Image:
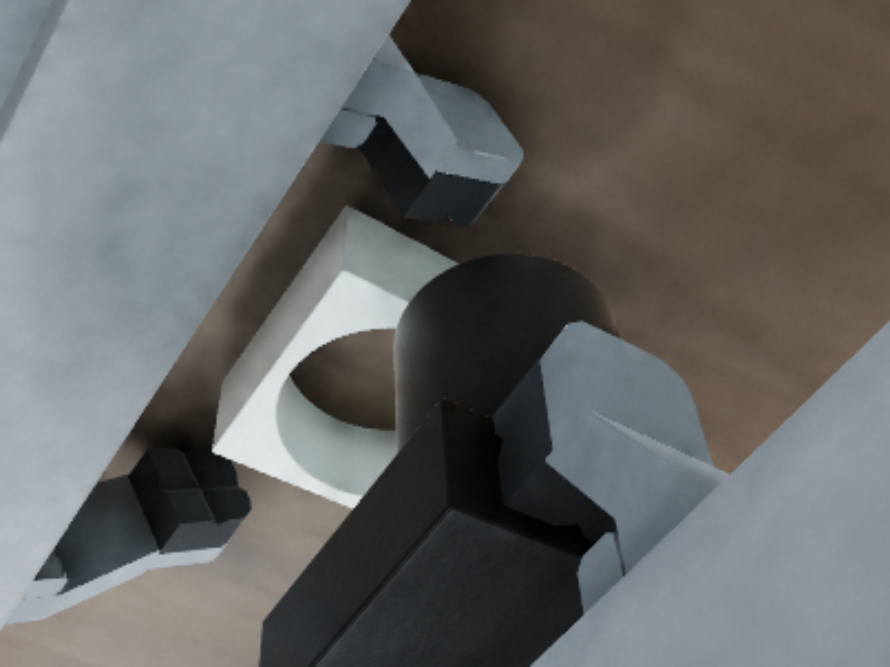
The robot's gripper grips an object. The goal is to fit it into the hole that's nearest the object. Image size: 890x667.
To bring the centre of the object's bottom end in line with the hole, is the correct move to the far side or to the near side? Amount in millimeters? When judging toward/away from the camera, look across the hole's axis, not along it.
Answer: Far side, 24 mm

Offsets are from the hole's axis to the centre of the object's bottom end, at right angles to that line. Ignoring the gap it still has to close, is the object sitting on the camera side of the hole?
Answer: Yes

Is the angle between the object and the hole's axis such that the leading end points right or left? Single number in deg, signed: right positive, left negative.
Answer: -1

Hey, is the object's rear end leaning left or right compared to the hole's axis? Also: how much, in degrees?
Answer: Right, 1°
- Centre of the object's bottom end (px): (505, 344)
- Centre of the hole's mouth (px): (392, 419)
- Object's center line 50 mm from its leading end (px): (539, 584)
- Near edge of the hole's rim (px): (383, 328)
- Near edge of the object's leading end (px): (504, 251)
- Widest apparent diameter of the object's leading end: 223 px
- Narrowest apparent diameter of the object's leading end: 173 px
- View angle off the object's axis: 39°
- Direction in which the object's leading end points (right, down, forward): [-0.10, -0.66, 0.74]
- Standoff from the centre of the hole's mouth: 10 mm
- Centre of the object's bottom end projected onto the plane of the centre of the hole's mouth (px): (501, 307)
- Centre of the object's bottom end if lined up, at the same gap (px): (392, 456)
